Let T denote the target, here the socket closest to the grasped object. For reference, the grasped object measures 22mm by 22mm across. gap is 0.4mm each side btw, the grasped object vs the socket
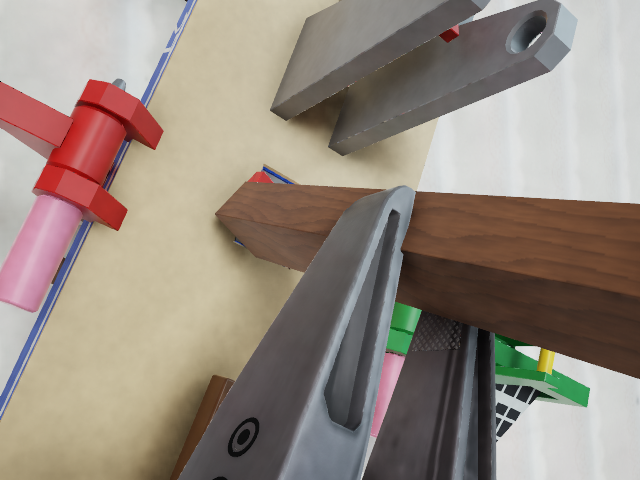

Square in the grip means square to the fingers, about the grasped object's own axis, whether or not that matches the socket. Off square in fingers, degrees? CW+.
+12°
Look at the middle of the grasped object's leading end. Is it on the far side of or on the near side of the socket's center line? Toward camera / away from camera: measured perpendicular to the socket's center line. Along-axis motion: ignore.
Near side
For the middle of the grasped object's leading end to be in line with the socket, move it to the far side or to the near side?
Far side
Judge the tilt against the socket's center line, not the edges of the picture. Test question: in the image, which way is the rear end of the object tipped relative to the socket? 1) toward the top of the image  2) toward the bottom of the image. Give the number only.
2
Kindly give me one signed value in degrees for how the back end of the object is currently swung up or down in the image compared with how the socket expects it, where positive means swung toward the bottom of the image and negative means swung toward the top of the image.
+10°
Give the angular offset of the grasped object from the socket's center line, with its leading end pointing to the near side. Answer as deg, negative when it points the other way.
-5
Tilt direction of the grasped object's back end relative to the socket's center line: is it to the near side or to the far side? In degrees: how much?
Near side, 5 deg
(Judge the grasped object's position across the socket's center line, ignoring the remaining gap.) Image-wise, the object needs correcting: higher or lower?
Lower
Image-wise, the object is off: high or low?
High
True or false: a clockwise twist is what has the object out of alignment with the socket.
True
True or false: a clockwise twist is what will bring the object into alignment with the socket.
False
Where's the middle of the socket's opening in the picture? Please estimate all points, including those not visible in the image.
(276, 216)
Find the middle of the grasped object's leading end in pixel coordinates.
(254, 213)
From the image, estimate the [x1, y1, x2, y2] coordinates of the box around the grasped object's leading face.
[213, 169, 293, 256]
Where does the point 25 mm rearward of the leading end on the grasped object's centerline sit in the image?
(286, 218)
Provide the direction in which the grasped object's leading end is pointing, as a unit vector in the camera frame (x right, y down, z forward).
[-0.50, -0.10, 0.86]
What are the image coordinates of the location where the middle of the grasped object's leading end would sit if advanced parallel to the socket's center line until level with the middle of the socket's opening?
(247, 215)
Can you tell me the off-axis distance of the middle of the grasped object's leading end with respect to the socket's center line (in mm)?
12 mm
